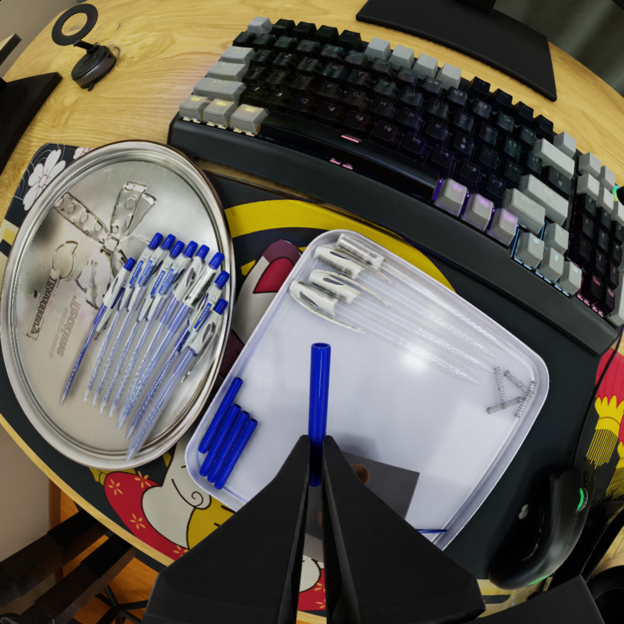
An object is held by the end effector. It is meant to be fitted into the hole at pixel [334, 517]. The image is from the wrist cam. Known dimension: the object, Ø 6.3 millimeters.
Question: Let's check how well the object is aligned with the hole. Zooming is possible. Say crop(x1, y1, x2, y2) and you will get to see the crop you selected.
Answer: crop(240, 400, 390, 550)
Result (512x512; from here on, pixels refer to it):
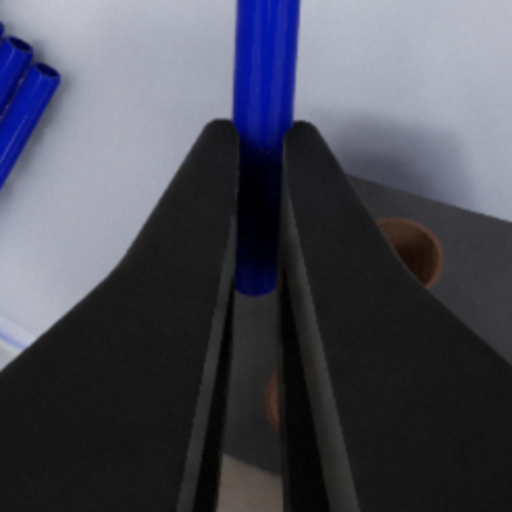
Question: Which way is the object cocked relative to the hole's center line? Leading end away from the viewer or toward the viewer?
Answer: toward
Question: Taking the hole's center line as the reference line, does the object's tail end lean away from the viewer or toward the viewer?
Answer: away
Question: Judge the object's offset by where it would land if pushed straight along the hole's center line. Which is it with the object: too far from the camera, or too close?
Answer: Too far from the camera, 8 mm.
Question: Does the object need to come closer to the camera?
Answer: Yes.
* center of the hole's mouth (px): (321, 398)
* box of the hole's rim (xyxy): [270, 356, 371, 442]
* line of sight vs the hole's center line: 22.5°
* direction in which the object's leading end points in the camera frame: [-0.03, 0.98, 0.19]
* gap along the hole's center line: 1.9 cm
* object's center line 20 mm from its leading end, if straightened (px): (237, 189)
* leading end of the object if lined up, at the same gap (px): (315, 335)
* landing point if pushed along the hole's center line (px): (266, 352)
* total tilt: 18.8°
